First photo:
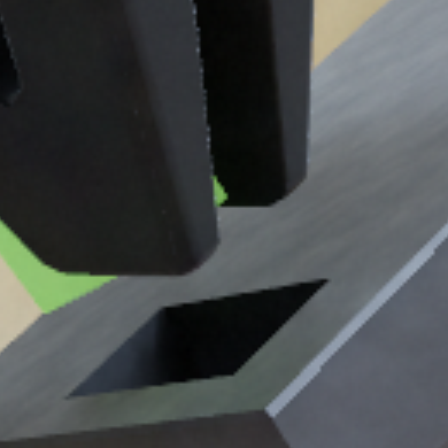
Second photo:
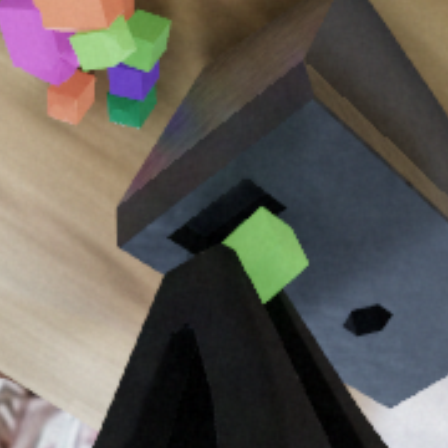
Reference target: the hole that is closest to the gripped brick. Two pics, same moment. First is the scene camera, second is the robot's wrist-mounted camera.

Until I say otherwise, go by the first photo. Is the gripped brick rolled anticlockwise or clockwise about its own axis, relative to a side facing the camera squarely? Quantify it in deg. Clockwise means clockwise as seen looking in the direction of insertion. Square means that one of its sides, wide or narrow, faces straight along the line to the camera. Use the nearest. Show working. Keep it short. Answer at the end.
Across its leading end, its midline runs from (100, 285) to (174, 222)
Square to the camera, that would run from (90, 288) to (184, 218)
So it's rolled about 33° anticlockwise
So: 33 degrees anticlockwise
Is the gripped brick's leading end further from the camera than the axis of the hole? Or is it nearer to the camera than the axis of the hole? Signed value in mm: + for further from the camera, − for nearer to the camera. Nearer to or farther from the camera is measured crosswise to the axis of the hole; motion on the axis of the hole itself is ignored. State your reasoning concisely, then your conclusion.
The first photo: leading end at (138, 253), hole at (195, 339)
The second photo: leading end at (242, 247), hole at (226, 222)
Let g be the gap along the axis, d the offset away from the first photo's camera, and s the offset to the right in the first photo
s ≈ -0.1 mm
In the first photo it looks 7.0 mm out along the axis: 0.95 g + 0.3 d = 7.0
In the second photo it looks 2.0 mm across the axis (right is positive): 1.0 d + 0.03 s = 2.0
Solving: g = 6.7 mm, d = 2.0 mm
So: 2.0
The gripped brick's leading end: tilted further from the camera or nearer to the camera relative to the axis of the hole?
Nearer
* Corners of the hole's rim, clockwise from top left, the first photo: (64, 398), (161, 307), (331, 277), (233, 375)
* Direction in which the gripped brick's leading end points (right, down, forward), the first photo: [0.58, 0.81, 0.10]
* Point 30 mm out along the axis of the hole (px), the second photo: (249, 360)
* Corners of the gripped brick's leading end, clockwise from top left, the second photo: (194, 268), (261, 206), (291, 227), (225, 286)
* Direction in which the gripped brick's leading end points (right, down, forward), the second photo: [-0.31, -0.63, 0.71]
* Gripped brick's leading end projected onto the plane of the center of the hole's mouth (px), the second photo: (237, 220)
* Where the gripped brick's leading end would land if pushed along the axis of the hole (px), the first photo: (188, 333)
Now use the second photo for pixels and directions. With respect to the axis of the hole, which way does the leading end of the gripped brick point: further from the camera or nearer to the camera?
Further
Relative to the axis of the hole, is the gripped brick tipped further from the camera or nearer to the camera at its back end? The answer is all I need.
Nearer
